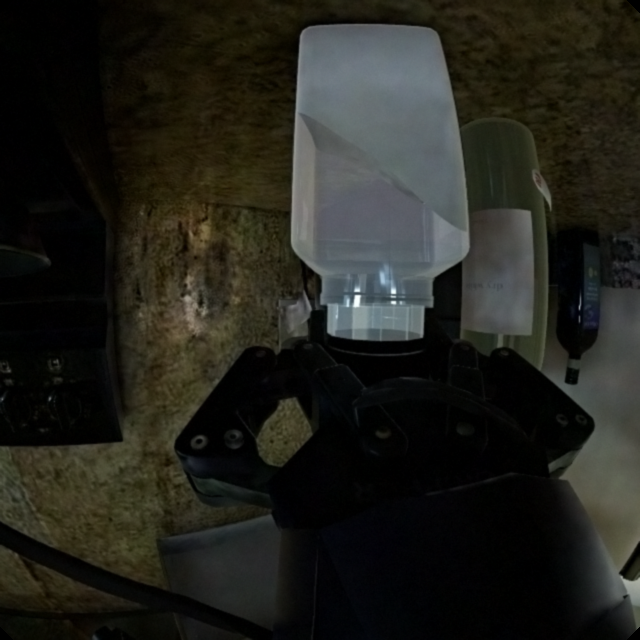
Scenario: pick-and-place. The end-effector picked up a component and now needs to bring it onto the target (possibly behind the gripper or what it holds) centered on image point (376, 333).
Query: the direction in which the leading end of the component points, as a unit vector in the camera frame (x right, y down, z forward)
[0.00, -0.99, -0.14]

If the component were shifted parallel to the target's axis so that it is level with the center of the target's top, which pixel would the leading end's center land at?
[377, 333]

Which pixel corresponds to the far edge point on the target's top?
[376, 328]

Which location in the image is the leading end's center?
[377, 342]

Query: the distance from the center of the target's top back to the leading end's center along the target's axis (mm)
4.4

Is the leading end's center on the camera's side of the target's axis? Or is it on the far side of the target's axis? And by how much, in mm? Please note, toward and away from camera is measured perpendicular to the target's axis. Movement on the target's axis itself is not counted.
Unclear from this view: probably between 14.0 mm to the camera's side and 3.0 mm to the far side. A closer look or another angle would help.

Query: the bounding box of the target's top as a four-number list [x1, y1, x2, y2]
[328, 328, 424, 341]

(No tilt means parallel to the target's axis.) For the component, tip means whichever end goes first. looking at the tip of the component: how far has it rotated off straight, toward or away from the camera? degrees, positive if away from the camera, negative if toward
-3°

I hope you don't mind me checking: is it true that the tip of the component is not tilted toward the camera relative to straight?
No

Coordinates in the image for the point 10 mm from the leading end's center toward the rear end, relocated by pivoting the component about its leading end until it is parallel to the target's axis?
[376, 361]
